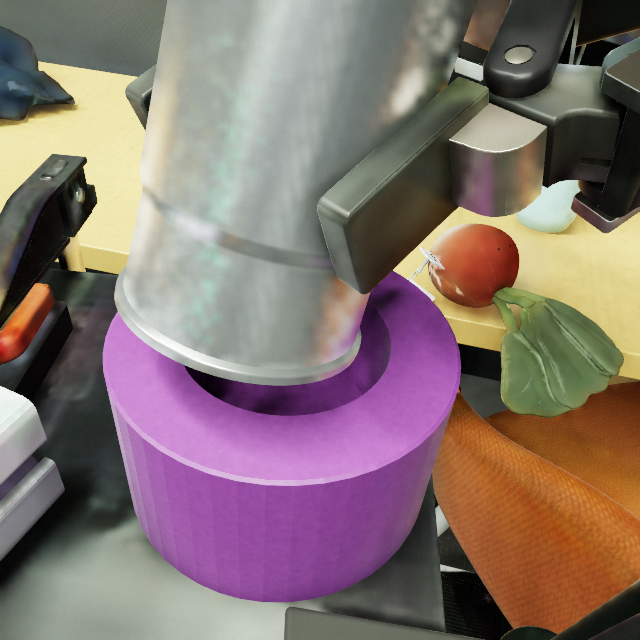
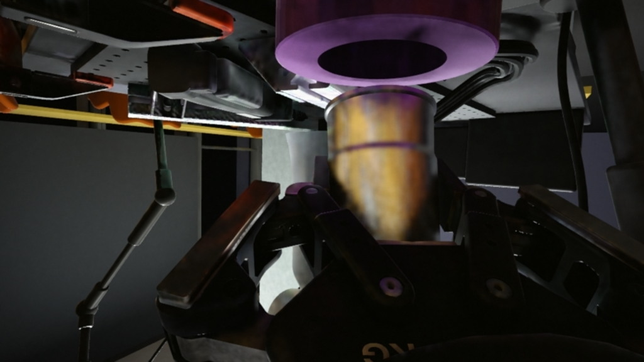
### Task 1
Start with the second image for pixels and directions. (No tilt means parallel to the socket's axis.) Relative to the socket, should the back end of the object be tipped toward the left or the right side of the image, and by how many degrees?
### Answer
Toward the left side, 3 degrees
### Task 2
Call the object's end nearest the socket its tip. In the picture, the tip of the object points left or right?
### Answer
left
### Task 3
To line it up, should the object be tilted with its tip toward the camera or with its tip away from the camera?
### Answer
Tilt it 16° with its tip toward the camera.
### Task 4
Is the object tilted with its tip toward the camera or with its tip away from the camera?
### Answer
It's tilted 16° with its tip away from the camera.
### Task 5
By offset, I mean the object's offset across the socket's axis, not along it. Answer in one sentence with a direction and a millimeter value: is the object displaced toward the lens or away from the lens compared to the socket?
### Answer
It is displaced 18.1 mm away from the lens.
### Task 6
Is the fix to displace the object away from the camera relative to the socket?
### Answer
No
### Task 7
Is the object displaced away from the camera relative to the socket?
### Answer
Yes
